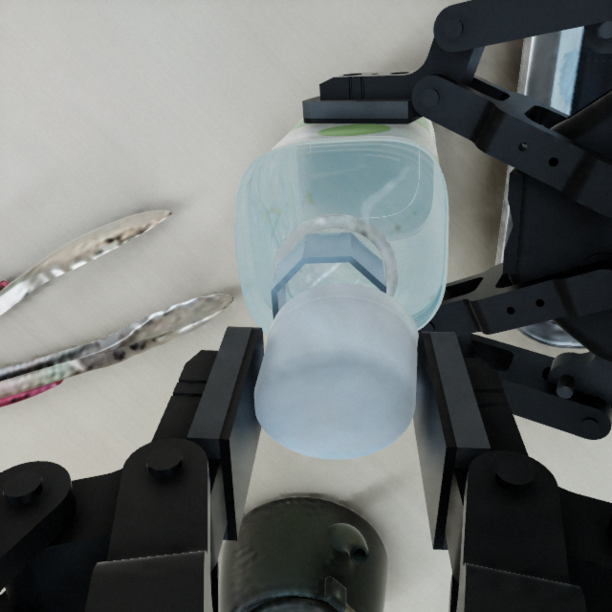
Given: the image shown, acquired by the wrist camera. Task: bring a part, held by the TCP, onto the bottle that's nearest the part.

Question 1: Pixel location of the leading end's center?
(343, 341)

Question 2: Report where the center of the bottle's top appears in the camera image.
(329, 310)

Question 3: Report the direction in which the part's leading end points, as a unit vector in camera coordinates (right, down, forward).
[0.06, -0.64, 0.77]

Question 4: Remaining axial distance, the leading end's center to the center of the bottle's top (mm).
7.8 mm

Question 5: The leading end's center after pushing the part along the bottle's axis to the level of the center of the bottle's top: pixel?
(343, 325)

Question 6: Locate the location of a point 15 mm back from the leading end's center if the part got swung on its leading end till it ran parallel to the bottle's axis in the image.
(343, 377)

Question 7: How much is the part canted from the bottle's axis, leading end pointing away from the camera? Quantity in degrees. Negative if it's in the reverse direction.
-15

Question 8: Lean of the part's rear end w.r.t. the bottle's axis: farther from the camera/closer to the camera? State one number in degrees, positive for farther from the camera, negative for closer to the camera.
15

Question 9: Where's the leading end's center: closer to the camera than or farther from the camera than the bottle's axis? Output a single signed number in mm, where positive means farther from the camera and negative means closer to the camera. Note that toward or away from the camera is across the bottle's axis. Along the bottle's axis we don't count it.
3.6

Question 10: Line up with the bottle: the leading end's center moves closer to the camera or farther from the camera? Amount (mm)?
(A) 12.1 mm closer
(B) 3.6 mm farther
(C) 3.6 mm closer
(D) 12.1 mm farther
C
